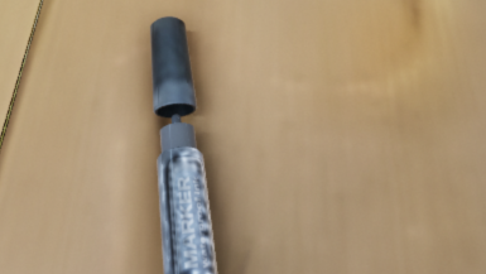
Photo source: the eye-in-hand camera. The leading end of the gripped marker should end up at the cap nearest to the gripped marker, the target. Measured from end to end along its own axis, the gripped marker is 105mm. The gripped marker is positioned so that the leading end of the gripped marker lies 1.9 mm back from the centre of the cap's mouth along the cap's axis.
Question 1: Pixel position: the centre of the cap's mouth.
[175, 110]
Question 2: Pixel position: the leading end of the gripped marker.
[175, 114]
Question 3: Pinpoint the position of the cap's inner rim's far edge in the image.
[176, 117]
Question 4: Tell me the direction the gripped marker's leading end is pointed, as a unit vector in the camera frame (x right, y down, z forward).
[-0.10, -0.80, 0.59]
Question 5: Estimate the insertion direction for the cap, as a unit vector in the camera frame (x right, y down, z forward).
[-0.11, -0.86, 0.50]
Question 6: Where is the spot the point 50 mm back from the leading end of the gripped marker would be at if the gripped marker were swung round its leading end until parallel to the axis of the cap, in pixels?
[187, 239]
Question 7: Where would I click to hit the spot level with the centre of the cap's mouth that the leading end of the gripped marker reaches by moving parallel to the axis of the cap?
[175, 110]
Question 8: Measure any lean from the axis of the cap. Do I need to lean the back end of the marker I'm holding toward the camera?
No.
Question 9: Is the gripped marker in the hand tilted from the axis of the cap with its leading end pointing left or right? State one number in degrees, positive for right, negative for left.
0.1
